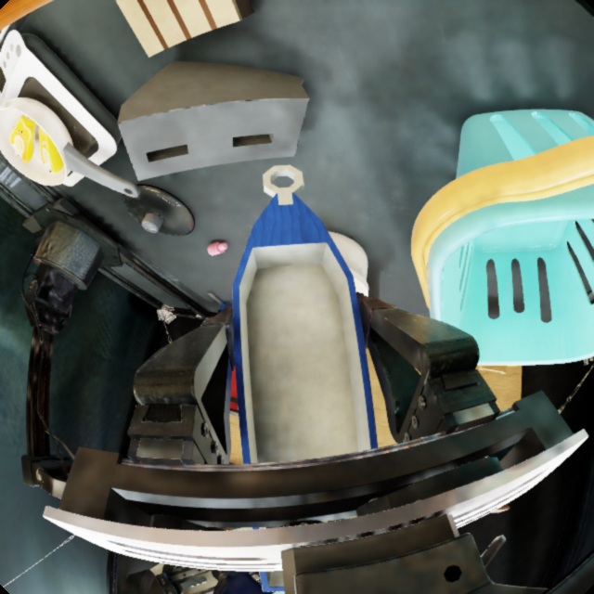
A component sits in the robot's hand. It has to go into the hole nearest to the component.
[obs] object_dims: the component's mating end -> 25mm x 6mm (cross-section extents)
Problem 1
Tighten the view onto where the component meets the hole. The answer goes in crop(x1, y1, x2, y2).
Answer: crop(180, 130, 370, 320)
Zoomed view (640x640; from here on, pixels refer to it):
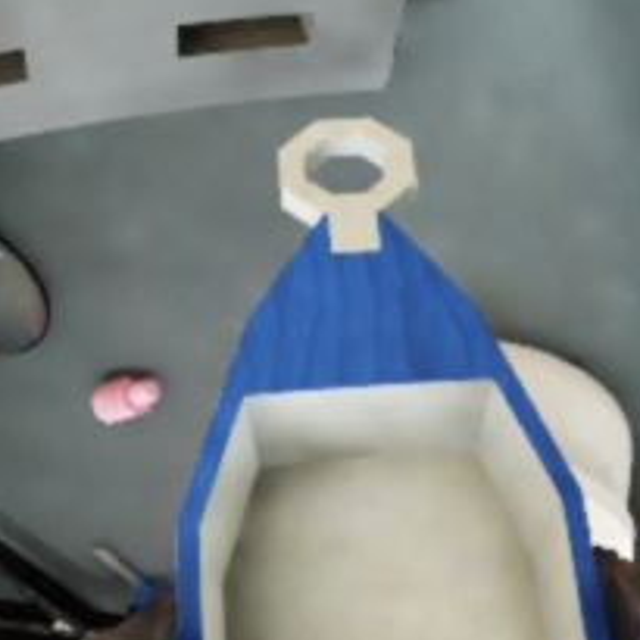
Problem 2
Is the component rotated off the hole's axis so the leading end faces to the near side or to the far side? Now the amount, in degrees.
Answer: far side, 5.7°
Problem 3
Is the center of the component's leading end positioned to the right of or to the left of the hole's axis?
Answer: right
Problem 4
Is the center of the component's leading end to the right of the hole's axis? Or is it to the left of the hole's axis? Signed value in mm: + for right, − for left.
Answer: +12.3
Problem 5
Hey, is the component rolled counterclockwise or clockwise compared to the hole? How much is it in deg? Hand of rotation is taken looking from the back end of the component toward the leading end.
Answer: counterclockwise, 8.0°
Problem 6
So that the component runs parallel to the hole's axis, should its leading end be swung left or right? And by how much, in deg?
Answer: left, 9.7°
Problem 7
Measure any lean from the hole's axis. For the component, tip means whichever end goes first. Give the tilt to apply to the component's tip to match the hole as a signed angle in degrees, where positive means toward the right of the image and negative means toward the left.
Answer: -9.7°
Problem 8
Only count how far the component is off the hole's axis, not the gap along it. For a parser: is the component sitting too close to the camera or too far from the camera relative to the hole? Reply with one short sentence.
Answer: It is too far from the camera.
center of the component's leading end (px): [342, 129]
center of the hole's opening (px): [245, 34]
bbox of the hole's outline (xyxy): [177, 12, 315, 58]
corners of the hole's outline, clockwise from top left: [177, 25], [315, 12], [309, 44], [177, 58]
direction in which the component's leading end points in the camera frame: [-0.10, -0.93, 0.34]
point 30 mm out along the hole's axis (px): [276, 134]
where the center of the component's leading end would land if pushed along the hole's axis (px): [312, 47]
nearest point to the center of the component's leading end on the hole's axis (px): [271, 117]
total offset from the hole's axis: 15.7 mm
